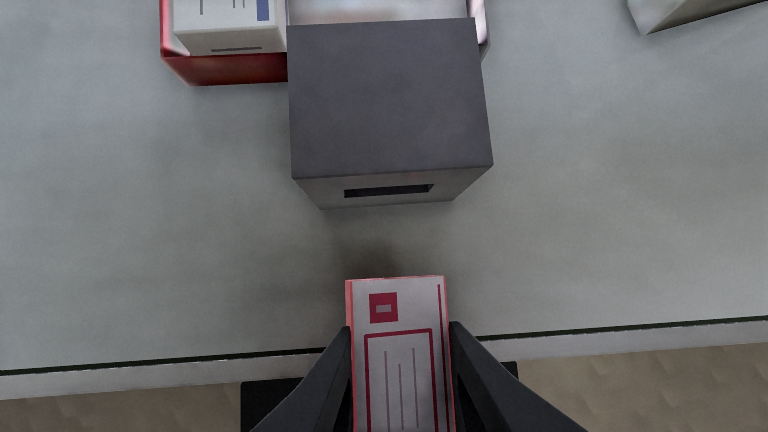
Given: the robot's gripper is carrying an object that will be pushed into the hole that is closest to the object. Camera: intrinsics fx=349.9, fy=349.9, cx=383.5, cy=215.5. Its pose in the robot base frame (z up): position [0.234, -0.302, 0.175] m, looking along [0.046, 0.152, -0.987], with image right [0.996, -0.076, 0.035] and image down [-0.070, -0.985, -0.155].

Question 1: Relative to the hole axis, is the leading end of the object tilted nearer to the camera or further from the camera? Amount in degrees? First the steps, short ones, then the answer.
Leading end at (394, 277)
30 mm back along its center line: (399, 376)
If it were straight, that would be at (401, 377)
The difference has a component of 0.4 px further from the camera
At about 0.99 px/mm, that's 0.4 / 0.99 = 0.4 mm
Its tail end leans asin(0.4 / 30) = 1° that way, so its leading end points nearer to the camera
Answer: 1 deg nearer
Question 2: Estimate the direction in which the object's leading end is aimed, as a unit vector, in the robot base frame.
[0.03, 1.00, 0.01]
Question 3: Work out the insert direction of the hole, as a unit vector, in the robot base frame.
[0.00, 1.00, 0.00]
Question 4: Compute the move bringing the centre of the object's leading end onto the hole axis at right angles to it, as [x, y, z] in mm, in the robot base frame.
[0.6, 0.0, -6.2]
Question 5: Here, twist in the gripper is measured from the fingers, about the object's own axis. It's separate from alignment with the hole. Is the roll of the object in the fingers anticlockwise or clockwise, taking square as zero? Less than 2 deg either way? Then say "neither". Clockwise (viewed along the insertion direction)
Clockwise
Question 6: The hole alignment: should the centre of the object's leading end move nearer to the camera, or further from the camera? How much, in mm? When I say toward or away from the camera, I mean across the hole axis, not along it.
6.2 mm further
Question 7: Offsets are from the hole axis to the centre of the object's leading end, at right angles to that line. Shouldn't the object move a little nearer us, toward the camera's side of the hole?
No
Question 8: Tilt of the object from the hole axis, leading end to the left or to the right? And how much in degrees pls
2 deg right
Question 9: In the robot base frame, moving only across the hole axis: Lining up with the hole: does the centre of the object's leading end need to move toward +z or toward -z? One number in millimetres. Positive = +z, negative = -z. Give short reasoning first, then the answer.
Move to the right ≈ 0.2 mm, along [1.00, 0.00, 0.06]
Move further from the camera ≈ 6.2 mm, along [0.06, 0.00, -1.00]
z: 0.2 × 0.06 + 6.2 × -1.0 = -6.2 mm
Answer: -6.2
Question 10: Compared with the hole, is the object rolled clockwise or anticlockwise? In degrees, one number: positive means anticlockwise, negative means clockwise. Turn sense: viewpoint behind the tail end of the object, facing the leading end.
-11
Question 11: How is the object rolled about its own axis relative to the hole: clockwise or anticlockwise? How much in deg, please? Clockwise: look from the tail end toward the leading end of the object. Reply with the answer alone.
11 deg clockwise
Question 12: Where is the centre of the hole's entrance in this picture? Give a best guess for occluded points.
(387, 191)
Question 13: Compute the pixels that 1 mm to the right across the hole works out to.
2.9
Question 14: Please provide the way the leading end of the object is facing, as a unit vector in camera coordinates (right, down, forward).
[-0.05, -0.99, 0.14]
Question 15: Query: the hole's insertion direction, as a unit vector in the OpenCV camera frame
[-0.08, -0.99, 0.15]
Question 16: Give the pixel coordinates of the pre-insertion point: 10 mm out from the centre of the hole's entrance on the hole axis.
(389, 219)
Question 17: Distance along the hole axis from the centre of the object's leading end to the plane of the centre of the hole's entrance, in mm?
29.8 mm
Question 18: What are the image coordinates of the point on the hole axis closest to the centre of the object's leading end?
(394, 277)
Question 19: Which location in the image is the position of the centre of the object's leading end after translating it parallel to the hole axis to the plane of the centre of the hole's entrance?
(386, 187)
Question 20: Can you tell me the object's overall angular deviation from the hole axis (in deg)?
2
